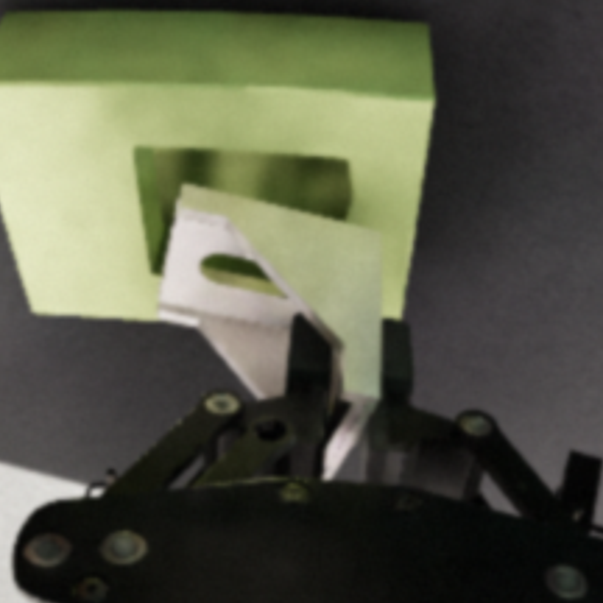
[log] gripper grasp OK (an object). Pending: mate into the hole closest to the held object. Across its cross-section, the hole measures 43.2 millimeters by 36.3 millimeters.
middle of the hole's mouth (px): (246, 220)
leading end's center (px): (268, 256)
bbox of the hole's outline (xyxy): [131, 145, 360, 287]
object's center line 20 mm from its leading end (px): (258, 333)
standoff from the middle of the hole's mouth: 3 mm
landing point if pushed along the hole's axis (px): (269, 247)
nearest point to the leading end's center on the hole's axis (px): (245, 228)

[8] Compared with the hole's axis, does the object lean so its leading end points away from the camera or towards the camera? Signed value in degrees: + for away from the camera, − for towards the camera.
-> -1

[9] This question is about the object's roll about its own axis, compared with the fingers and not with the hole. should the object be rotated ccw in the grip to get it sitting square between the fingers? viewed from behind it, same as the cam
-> yes

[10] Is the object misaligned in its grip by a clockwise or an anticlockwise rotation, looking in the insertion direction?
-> Clockwise

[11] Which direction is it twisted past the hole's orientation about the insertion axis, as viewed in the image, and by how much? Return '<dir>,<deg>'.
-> clockwise,13

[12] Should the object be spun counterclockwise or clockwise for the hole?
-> Counterclockwise

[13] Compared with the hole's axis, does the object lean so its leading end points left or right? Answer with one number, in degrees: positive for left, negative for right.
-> 0

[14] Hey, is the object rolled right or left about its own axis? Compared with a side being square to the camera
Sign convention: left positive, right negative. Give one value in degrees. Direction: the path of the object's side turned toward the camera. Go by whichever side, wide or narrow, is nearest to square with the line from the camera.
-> -8

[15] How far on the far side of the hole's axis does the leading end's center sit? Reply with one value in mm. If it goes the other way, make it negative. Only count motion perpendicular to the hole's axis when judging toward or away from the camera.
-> 7
